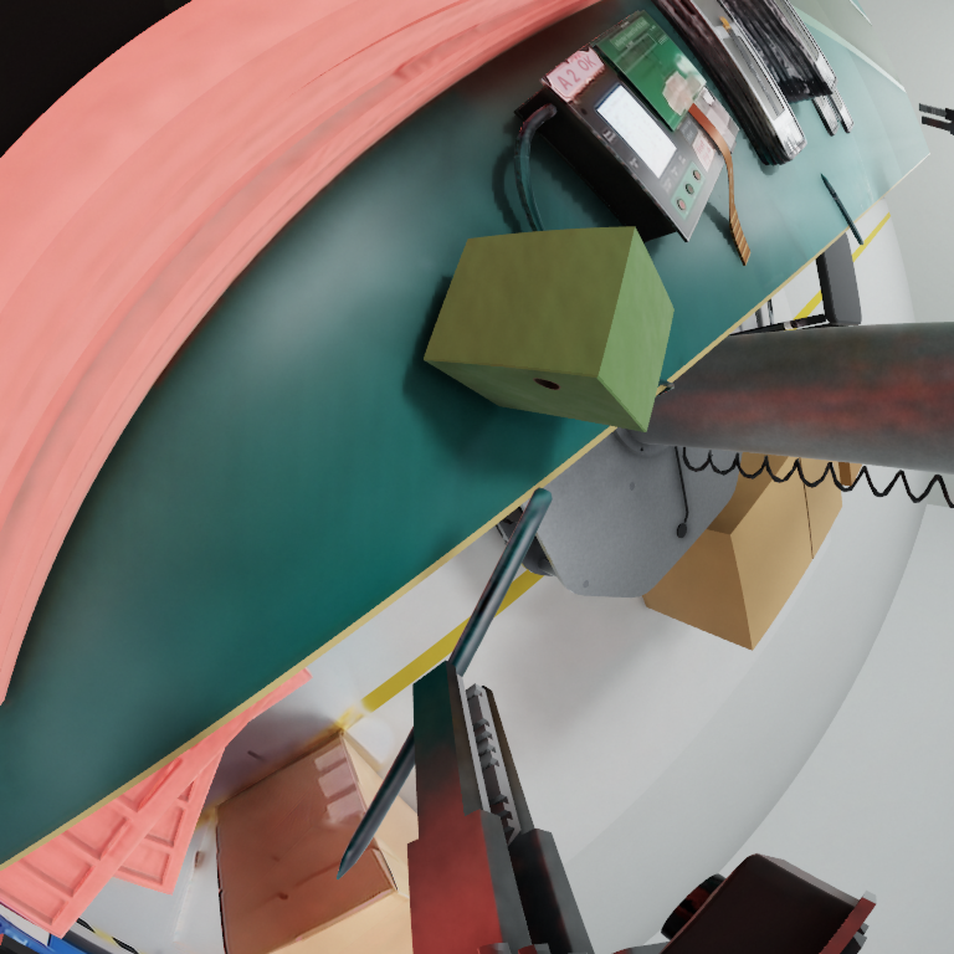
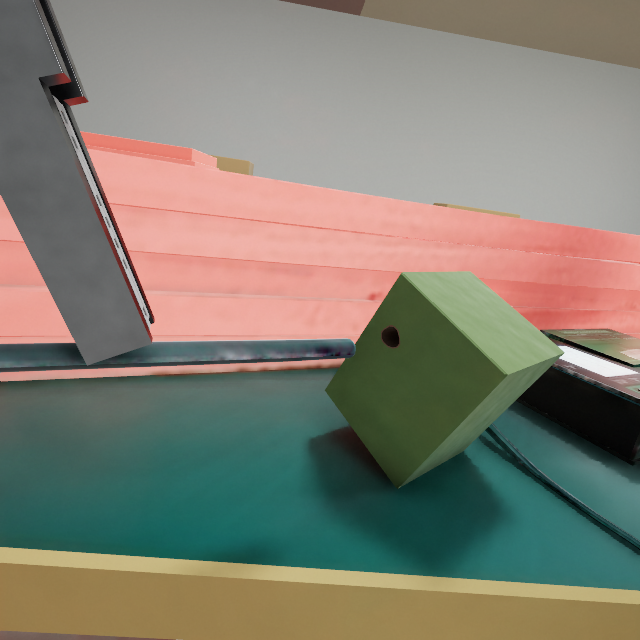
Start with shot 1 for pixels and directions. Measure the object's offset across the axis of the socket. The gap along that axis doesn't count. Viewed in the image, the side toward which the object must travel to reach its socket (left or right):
Left

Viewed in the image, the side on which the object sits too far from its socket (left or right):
Right

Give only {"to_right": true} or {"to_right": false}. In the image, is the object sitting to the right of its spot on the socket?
{"to_right": true}

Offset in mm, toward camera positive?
-2.1 mm

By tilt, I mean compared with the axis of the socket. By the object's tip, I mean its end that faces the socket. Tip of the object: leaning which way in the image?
Right

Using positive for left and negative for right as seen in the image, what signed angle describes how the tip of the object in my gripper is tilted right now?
-9°

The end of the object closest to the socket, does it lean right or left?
It leans right.

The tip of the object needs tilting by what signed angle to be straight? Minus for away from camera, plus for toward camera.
+8°

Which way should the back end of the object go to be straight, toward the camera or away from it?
Away from the camera, by 8°.

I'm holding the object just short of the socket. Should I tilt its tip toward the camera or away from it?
Toward the camera.
